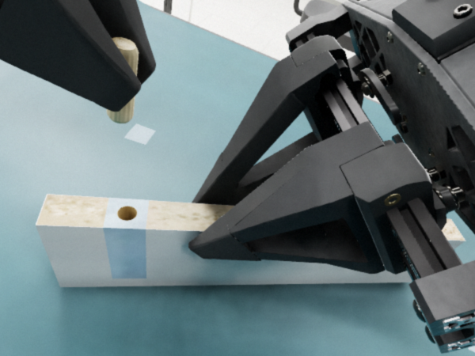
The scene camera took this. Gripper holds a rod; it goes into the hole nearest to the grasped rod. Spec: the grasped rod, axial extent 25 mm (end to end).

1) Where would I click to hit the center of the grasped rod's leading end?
(120, 117)
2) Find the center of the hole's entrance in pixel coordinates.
(127, 213)
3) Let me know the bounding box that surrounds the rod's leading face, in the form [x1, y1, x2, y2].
[106, 109, 132, 125]
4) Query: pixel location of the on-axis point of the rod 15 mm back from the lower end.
(121, 75)
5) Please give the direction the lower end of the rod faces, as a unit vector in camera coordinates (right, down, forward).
[-0.34, 0.62, 0.71]
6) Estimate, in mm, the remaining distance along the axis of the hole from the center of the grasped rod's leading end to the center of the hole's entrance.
48.6 mm
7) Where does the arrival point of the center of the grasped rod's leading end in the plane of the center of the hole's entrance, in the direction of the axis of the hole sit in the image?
(123, 210)
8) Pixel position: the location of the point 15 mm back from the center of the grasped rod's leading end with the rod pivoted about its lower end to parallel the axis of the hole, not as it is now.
(118, 74)
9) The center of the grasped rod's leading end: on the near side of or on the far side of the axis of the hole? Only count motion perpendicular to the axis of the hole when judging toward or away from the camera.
Far side
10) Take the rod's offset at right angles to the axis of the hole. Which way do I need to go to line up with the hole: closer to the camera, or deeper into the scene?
Closer to the camera.
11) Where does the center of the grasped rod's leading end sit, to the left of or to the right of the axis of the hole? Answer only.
Left
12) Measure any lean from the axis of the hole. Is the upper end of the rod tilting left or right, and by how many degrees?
Right, 3.4 degrees
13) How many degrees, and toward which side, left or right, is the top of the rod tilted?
3.4 degrees, right
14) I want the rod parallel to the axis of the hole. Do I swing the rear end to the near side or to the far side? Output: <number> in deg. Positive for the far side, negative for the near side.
1.9
